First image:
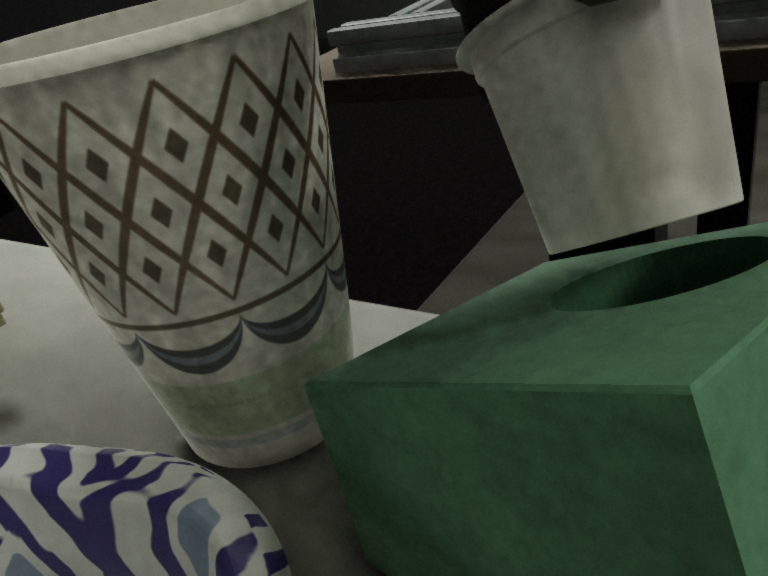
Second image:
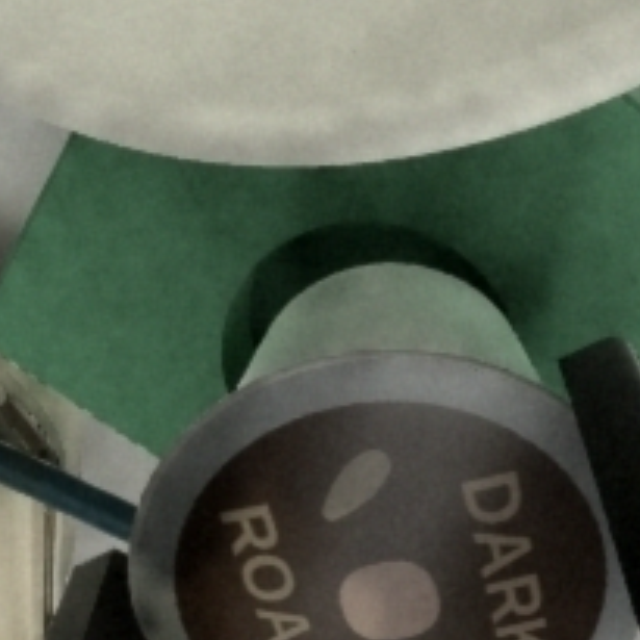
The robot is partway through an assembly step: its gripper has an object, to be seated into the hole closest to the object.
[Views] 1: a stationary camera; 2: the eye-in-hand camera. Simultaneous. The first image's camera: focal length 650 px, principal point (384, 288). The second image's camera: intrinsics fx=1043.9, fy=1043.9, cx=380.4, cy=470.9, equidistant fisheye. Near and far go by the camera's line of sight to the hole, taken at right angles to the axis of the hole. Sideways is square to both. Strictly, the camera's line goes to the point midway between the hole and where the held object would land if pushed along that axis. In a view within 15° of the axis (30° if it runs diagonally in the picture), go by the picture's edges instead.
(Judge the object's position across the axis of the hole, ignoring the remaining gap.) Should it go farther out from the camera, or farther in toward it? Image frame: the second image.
Farther out from the camera, 1.4 mm.
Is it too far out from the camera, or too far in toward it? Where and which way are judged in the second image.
Too far in toward the camera, 1.4 mm.
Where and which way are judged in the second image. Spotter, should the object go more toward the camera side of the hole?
No
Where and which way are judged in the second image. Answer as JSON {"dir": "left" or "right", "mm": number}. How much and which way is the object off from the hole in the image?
{"dir": "right", "mm": 4.1}
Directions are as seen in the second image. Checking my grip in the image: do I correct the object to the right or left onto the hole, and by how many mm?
Left, 4.1 mm
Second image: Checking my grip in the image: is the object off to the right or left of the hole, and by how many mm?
Right, 4.1 mm
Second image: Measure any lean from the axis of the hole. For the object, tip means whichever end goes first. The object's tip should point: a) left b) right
b
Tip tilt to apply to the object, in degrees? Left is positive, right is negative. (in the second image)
-7°
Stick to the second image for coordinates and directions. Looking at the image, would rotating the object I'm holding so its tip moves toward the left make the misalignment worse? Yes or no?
Yes
